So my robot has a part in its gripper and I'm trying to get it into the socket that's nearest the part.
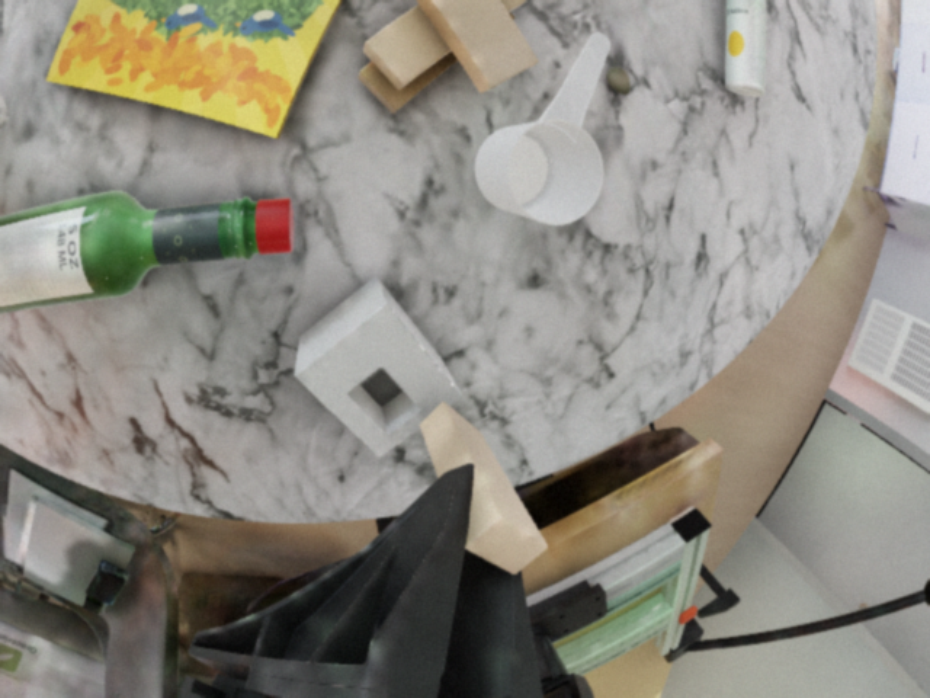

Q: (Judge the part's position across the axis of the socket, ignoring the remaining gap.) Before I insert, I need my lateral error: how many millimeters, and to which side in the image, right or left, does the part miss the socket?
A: 23.5 mm, right
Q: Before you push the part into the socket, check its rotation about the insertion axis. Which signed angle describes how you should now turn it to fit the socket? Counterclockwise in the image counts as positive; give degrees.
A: -8.6°
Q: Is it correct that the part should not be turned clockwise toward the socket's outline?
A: No
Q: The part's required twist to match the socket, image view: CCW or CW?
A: CW
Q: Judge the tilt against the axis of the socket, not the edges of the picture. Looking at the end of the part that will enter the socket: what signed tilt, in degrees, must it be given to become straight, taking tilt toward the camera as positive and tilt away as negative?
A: 4.3°
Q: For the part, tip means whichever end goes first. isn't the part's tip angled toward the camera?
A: no
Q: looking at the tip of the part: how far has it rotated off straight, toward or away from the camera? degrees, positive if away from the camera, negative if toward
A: +4.3°
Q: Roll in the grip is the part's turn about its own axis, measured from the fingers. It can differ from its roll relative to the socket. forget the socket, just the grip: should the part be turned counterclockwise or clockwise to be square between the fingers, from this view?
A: clockwise
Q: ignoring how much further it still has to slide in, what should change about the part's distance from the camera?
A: make it closer
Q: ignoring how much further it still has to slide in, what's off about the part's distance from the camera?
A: it's too far
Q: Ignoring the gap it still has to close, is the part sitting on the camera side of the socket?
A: No
